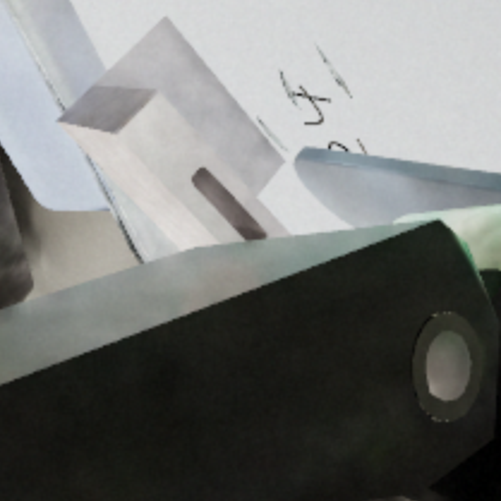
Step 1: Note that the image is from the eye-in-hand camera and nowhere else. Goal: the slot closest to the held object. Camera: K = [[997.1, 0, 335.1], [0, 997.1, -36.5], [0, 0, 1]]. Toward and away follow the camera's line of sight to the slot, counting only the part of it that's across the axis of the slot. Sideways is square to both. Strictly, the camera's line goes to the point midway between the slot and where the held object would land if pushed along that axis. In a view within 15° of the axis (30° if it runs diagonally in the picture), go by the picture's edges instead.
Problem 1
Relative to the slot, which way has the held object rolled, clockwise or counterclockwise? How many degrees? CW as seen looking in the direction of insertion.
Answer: 2 deg counterclockwise
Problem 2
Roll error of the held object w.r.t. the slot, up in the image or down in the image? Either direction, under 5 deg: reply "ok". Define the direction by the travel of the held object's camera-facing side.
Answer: ok
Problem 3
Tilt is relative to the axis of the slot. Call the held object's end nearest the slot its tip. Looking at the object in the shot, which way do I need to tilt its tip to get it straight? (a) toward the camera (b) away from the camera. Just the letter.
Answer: b
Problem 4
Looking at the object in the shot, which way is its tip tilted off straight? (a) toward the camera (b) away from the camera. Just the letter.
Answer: a
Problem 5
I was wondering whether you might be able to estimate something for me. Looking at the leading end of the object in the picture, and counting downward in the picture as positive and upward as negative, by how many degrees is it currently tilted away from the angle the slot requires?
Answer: +4°
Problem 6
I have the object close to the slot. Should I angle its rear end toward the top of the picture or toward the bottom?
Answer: Bottom
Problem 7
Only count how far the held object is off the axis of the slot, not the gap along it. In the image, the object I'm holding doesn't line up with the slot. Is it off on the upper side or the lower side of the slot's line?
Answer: upper
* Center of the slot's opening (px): (229, 208)
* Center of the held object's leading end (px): (314, 187)
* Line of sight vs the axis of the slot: 23 deg
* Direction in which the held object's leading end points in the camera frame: [-0.56, 0.12, 0.82]
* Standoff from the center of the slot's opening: 32 mm
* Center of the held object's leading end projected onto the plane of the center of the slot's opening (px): (238, 169)
